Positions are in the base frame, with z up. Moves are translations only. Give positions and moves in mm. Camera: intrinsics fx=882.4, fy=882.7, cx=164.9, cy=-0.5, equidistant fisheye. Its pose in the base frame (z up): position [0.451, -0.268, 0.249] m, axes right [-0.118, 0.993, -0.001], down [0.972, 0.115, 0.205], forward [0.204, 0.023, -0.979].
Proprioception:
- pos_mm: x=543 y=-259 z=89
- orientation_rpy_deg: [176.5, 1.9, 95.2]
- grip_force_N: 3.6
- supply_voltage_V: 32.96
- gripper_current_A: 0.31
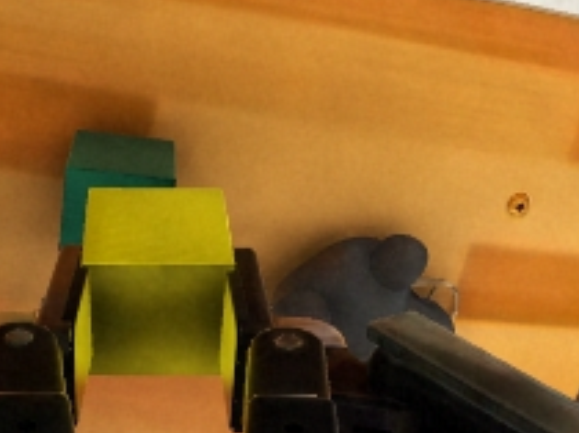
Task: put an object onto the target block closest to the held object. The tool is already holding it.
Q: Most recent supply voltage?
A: 32.96 V
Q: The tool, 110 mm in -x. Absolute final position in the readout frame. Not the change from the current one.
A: x=433 y=-259 z=89
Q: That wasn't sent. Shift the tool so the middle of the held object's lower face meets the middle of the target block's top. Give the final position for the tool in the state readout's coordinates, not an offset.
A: x=558 y=-268 z=53
